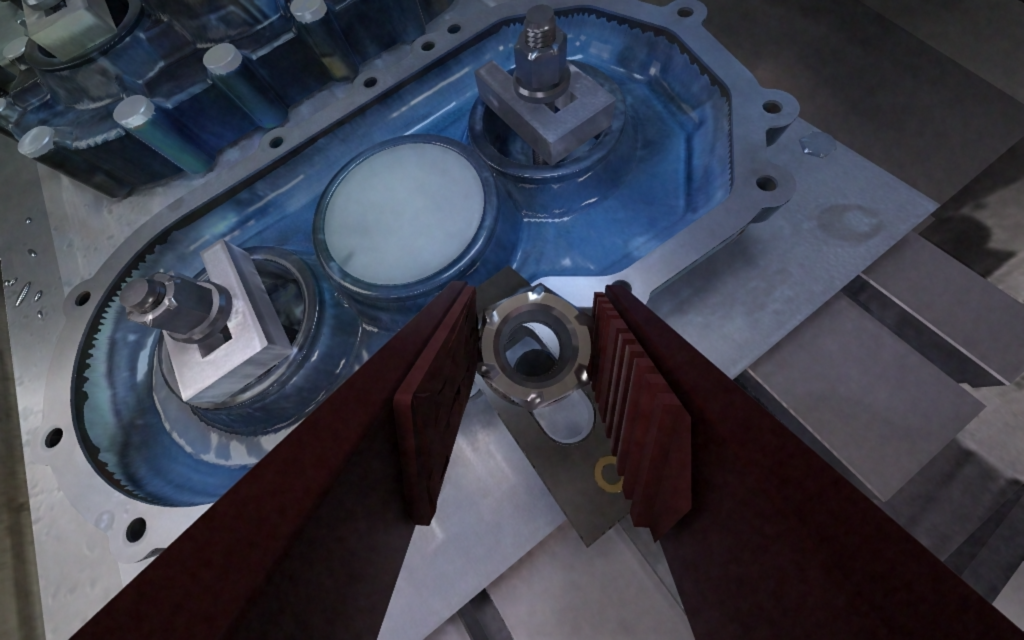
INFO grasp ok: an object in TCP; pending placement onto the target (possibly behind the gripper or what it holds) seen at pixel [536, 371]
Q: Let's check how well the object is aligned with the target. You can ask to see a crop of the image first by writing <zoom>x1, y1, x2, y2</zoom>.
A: <zoom>450, 270, 610, 430</zoom>
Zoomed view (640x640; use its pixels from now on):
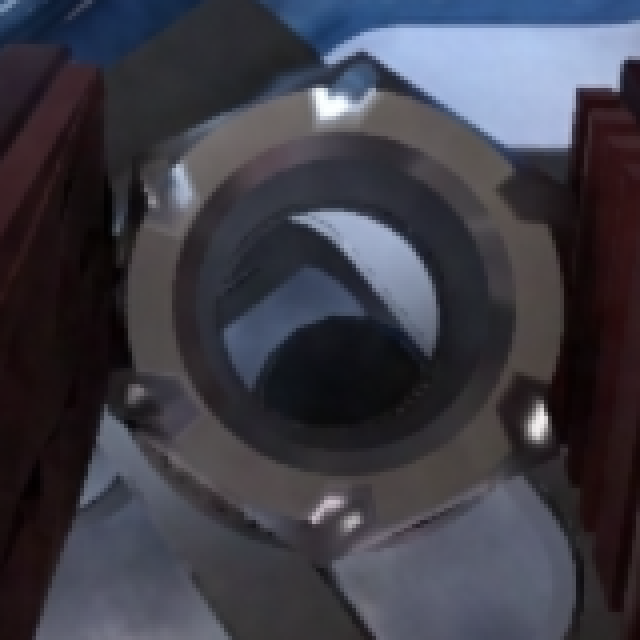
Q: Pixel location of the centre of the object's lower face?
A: [329, 317]
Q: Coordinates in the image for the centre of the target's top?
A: [345, 404]
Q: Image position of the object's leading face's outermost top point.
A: [326, 95]
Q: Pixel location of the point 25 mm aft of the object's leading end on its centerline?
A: [343, 301]
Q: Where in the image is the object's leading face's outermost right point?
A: [557, 312]
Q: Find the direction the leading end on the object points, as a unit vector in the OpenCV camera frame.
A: [0.04, 0.13, 0.99]
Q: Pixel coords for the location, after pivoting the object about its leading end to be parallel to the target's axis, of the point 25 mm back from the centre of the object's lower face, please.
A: [303, 213]
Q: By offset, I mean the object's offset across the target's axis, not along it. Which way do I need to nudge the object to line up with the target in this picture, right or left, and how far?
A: Right, 0.7 mm
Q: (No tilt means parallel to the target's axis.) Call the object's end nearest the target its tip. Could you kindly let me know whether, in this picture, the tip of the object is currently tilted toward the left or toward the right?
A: The tip is tilted toward the left.
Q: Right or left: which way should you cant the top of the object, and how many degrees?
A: Left, 4 degrees
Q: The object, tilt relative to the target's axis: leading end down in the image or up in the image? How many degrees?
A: Up, 11°
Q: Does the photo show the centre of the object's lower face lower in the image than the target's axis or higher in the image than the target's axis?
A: Higher
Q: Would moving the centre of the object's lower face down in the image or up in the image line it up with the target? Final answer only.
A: Down
